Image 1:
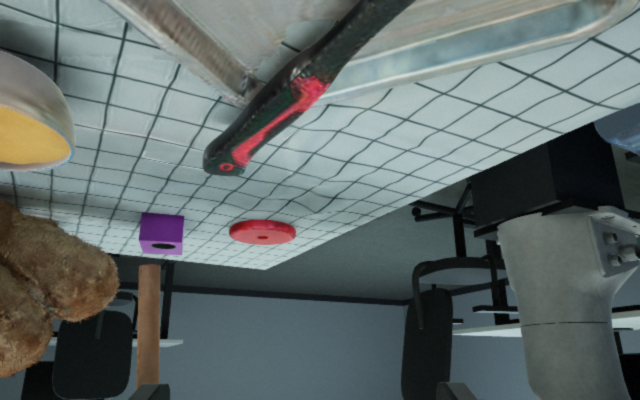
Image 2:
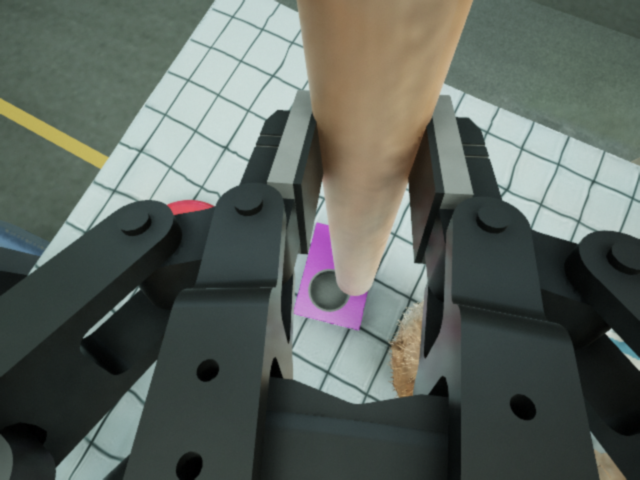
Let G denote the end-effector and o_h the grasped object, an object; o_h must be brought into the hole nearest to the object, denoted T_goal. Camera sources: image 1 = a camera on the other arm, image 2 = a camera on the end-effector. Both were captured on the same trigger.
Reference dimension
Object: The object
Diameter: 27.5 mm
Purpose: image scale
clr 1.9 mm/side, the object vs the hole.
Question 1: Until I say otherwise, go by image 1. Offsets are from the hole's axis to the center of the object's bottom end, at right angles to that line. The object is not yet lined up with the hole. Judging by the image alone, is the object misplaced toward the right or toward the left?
Toward the left
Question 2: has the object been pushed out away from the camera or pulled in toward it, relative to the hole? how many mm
pushed out away from the camera, 12.1 mm
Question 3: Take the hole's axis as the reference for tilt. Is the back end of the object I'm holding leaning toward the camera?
No.
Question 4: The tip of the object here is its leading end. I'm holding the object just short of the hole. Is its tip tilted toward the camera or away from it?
Toward the camera.
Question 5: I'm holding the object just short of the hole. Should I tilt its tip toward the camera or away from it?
Away from the camera.
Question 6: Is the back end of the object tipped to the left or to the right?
right
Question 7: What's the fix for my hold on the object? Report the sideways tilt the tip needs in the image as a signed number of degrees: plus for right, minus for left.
5°
